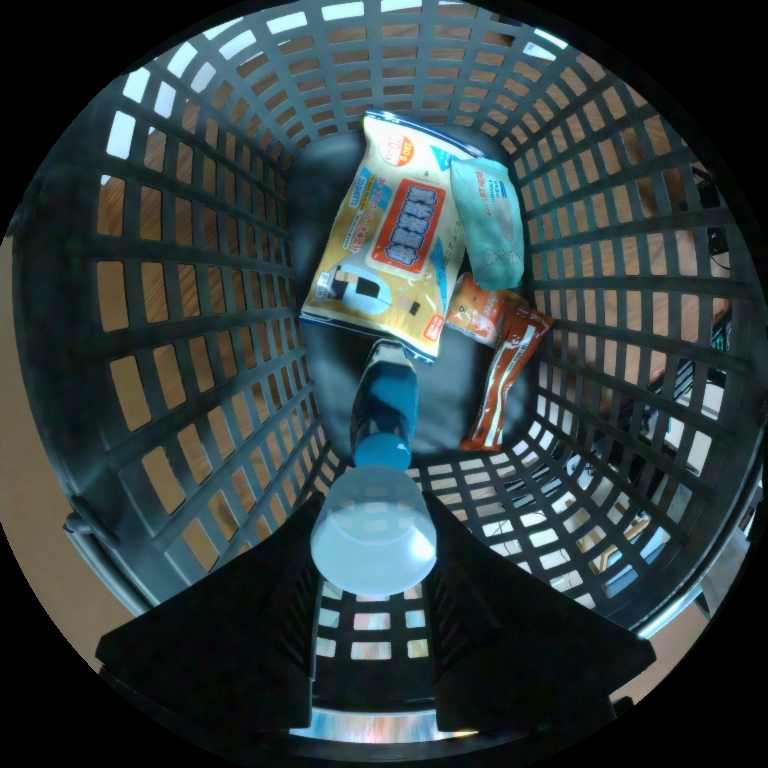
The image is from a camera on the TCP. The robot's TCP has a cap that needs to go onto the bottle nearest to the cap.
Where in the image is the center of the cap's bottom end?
(375, 508)
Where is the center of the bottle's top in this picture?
(382, 459)
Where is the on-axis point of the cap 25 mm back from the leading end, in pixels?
(374, 551)
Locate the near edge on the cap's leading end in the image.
(376, 463)
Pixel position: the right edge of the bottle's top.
(411, 459)
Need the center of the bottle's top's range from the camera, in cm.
12.7 cm
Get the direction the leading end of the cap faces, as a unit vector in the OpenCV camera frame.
[-0.02, -0.05, 1.00]
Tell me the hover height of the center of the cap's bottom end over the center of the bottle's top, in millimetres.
35.4 mm
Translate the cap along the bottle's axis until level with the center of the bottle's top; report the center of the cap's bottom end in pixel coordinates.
(377, 455)
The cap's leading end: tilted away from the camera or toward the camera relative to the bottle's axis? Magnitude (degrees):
Away, 13 deg
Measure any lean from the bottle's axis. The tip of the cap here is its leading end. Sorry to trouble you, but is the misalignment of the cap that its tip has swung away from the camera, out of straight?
Yes
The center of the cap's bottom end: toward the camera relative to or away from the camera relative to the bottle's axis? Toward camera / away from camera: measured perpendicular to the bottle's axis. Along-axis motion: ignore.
Toward
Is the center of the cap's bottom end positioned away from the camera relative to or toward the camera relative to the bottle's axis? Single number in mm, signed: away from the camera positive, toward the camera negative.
-1.8
